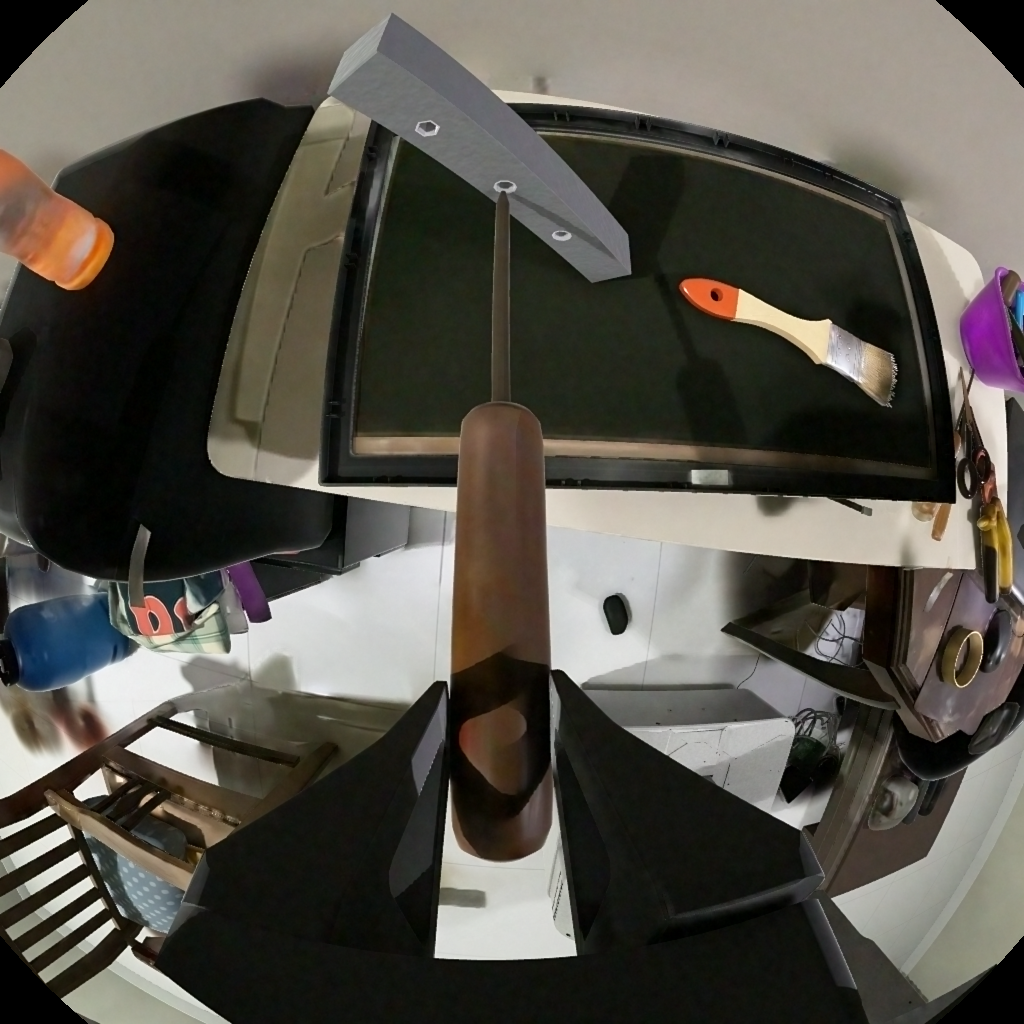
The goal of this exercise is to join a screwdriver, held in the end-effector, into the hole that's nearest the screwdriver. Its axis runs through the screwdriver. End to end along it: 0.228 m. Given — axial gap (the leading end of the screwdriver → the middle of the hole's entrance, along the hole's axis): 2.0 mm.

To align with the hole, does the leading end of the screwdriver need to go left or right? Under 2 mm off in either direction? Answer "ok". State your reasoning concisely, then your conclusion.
Leading end at (503, 192), hole at (505, 187)
Gap along the axis ≈ 2.0 mm
Pushed straight in, it lands at (503, 189)
Its miss has a component of 1.8 px left
Scale that way ≈ 2.44 px/mm
Offset = 1.8 / 2.44 = 0.7 mm
So: ok

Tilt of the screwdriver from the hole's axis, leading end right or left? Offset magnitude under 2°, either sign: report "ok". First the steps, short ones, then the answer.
Leading end at (503, 192)
50 mm back along its center line: (502, 272)
If it were straight, that would be at (499, 293)
The difference has a component of 2.1 px right
At about 2.8 px/mm, that's 2.1 / 2.8 = 0.8 mm
Its tail end leans asin(0.8 / 50) = 1° that way, so its leading end points left
So: ok

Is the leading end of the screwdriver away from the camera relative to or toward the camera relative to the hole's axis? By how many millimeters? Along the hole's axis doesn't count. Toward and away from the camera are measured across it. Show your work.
Leading end at (503, 192), hole at (505, 187)
Gap along the axis ≈ 2.0 mm
Pushed straight in, it lands at (503, 189)
Its miss has a component of 2.2 px away from the camera
Scale that way ≈ 1.45 px/mm
Offset = 2.2 / 1.45 = 1.5 mm
So: 1.5 mm away

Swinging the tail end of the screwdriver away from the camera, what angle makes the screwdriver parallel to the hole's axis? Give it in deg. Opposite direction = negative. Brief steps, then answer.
If it were straight, the screwdriver would be seen about 50° from end-on
It's seen about 35° from end-on
Its tail end leans 50 - 35 = 15° toward the camera, so its leading end points away from the camera
So: 15

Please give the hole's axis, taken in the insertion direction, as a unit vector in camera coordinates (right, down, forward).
[0.02, -1.00, 0.00]
